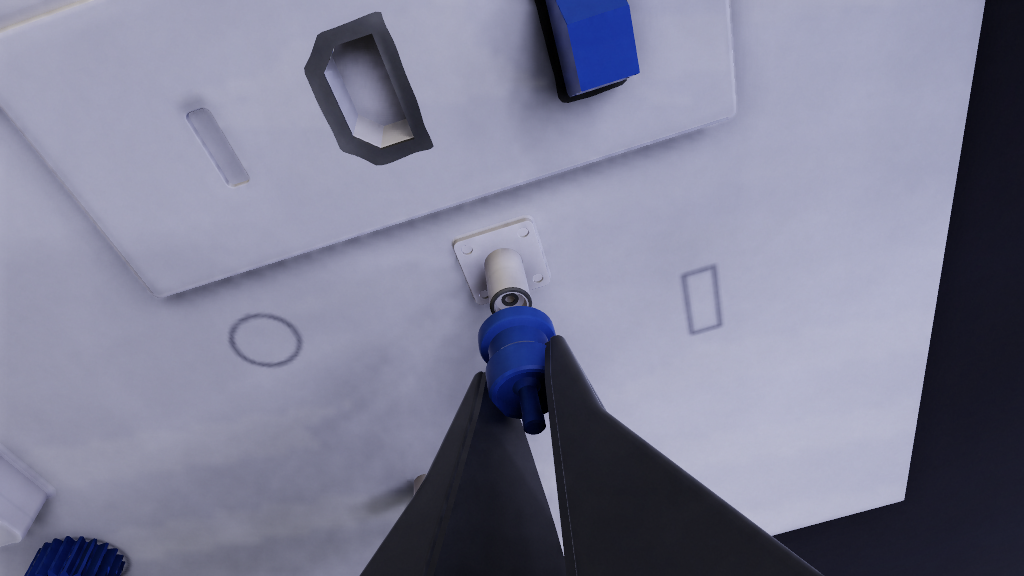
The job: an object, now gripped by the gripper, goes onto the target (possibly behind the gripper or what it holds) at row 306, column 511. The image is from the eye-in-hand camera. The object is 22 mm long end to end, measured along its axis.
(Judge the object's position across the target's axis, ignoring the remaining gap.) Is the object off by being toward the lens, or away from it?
Toward the lens, 2 mm.
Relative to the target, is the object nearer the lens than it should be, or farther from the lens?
Nearer
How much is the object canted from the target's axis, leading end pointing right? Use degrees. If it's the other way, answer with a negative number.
0
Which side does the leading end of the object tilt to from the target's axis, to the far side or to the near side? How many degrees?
3° to the near side
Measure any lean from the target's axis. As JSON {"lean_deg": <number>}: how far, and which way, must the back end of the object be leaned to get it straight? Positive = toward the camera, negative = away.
{"lean_deg": 3}
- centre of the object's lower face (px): (515, 333)
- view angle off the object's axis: 43°
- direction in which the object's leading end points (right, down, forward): [-0.13, -0.62, 0.78]
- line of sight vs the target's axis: 38°
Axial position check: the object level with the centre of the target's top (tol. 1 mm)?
no
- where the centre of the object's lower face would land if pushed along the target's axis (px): (509, 298)
